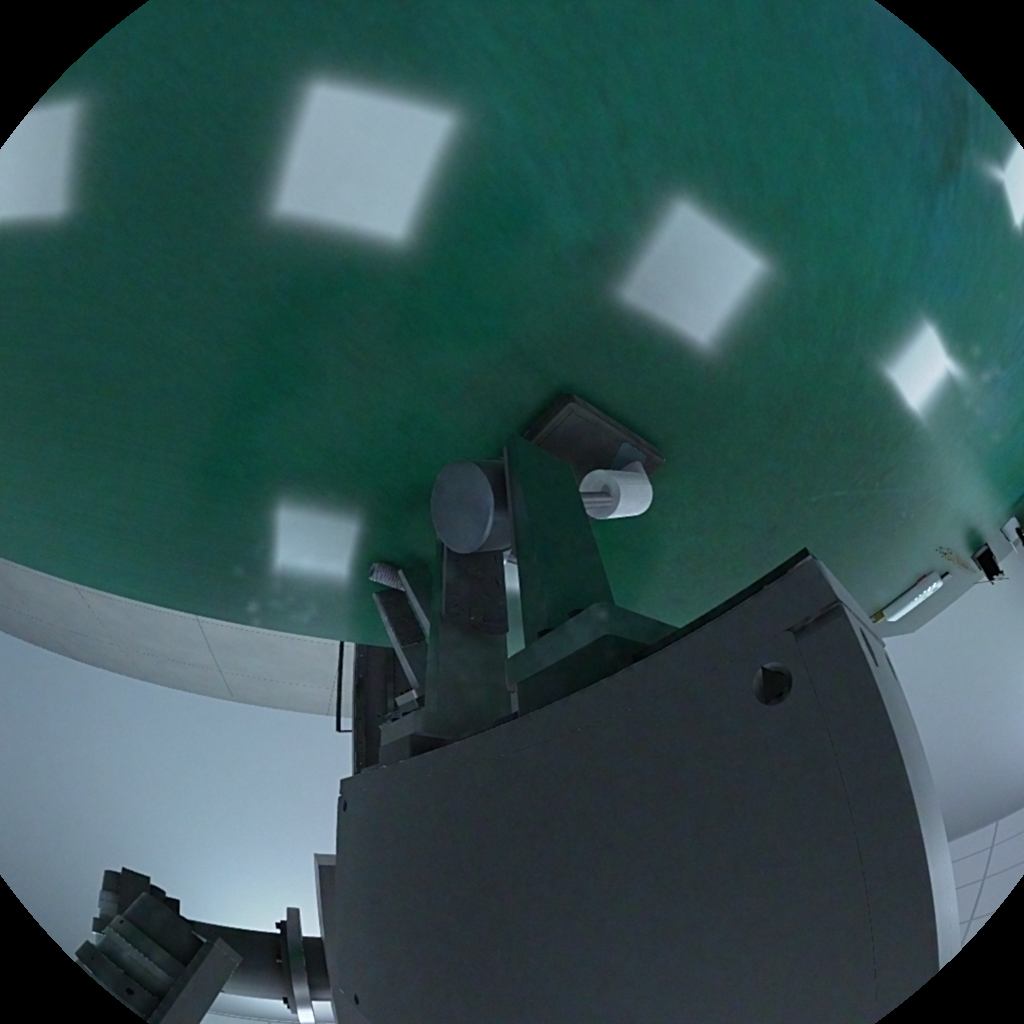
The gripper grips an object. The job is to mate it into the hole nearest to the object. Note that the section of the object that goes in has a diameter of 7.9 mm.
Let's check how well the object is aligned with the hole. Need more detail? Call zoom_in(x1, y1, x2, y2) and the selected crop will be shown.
zoom_in(550, 440, 650, 540)
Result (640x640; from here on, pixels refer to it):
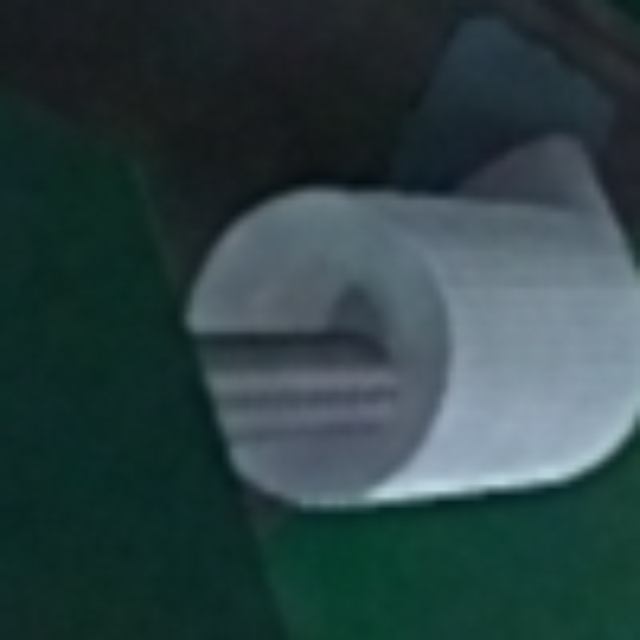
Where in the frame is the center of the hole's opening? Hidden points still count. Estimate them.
(315, 347)
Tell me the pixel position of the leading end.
(350, 383)
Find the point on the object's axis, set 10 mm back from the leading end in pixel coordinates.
(283, 386)
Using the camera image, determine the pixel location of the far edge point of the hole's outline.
(239, 350)
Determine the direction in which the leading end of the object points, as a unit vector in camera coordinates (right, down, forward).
[0.66, -0.04, 0.75]
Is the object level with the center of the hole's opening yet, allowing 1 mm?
yes
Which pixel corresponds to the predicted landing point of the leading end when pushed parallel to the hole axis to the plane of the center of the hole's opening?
(353, 383)
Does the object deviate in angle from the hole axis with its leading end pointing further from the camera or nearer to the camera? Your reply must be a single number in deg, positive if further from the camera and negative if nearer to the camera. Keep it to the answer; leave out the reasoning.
+1
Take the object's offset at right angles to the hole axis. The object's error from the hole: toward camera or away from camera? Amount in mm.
Toward camera, 3 mm.
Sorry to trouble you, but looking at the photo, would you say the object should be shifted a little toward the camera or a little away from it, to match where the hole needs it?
away
